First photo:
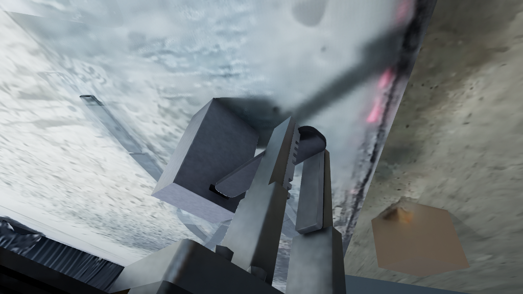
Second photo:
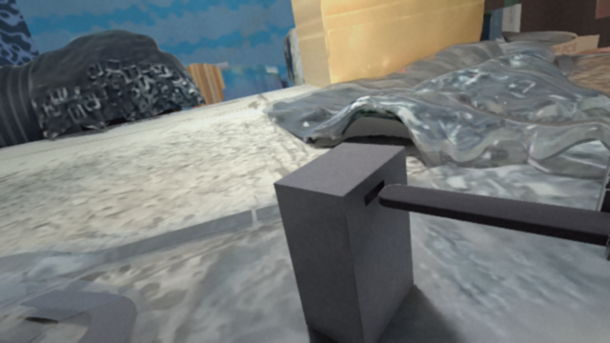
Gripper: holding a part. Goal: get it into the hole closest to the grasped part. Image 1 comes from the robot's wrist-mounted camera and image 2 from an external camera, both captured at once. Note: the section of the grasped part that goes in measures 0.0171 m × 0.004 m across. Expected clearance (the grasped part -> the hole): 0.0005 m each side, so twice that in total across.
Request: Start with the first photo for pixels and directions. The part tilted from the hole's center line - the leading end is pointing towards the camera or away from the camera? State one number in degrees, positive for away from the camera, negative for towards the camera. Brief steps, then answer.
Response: If it were straight, the part would be seen about 37° from end-on
It's seen about 36° from end-on
Its tail end leans 37 - 36 = 1° towards the camera, so its leading end points away from the camera
Final answer: 1
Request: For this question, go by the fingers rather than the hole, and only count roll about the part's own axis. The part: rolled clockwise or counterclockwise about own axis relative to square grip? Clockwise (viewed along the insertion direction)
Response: Counterclockwise
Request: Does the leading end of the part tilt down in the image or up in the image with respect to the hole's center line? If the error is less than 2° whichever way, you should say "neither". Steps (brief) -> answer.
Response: Leading end at (222, 191)
50 mm back along its center line: (267, 165)
If it were straight, that would be at (272, 171)
The difference has a component of 7.6 px up in the image
At about 1.73 px/mm, that's 7.6 / 1.73 = 4.4 mm
Its tail end leans asin(4.4 / 50) = 5° that way, so its leading end points down in the image
Final answer: Down
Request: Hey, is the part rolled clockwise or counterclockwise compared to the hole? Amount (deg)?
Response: 4° clockwise
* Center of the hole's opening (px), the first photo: (219, 192)
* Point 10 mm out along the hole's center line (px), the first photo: (227, 188)
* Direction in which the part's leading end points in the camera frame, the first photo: [-0.64, 0.43, 0.64]
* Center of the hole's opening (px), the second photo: (374, 192)
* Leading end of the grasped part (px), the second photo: (381, 193)
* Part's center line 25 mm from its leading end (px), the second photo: (443, 203)
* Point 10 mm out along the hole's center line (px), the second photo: (396, 196)
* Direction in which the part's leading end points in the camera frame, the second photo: [-0.81, -0.11, 0.57]
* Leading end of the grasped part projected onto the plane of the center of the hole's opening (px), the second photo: (374, 192)
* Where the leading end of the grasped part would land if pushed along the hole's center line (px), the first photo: (219, 192)
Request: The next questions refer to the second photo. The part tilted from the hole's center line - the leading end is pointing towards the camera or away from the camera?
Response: Towards
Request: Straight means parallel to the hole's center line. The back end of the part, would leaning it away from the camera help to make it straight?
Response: No
